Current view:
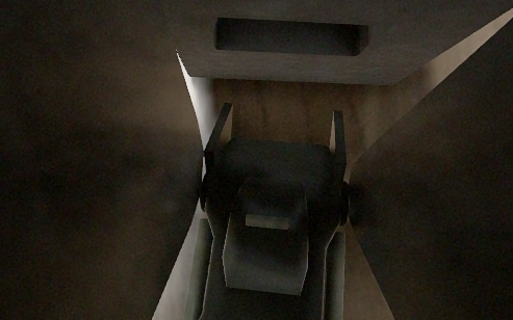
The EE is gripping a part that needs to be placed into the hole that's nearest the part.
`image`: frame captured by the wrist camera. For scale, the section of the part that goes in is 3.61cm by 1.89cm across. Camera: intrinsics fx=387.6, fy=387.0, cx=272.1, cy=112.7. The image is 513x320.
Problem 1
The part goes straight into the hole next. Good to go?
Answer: Not yet. Tilt the part's tail end 4° right and 9° away from the camera, pivoting on its leading end. Twist it 9° clockwise, as seen from its tail end. Shift the part 0.0021 m right and 0.0114 m towards the camera. Then push it straight in.
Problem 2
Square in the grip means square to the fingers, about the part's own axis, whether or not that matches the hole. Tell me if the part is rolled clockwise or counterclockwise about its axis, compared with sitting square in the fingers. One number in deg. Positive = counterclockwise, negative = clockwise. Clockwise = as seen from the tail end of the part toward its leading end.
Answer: 9
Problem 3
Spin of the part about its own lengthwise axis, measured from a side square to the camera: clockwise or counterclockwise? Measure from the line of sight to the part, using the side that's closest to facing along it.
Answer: Counterclockwise
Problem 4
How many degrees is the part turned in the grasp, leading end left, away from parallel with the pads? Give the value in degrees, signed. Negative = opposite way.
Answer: -1
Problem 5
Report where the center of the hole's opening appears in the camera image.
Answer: (292, 39)
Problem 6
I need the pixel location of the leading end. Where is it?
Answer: (282, 106)
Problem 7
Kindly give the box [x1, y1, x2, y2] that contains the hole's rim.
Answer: [212, 18, 374, 56]
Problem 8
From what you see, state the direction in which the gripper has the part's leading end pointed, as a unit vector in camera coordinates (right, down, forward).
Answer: [0.10, -0.94, 0.33]
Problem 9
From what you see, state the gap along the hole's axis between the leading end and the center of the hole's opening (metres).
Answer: 0.0141
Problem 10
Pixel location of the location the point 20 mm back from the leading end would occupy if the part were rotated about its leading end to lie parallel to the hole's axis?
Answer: (281, 184)
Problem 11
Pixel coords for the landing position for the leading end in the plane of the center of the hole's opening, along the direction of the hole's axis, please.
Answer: (283, 54)
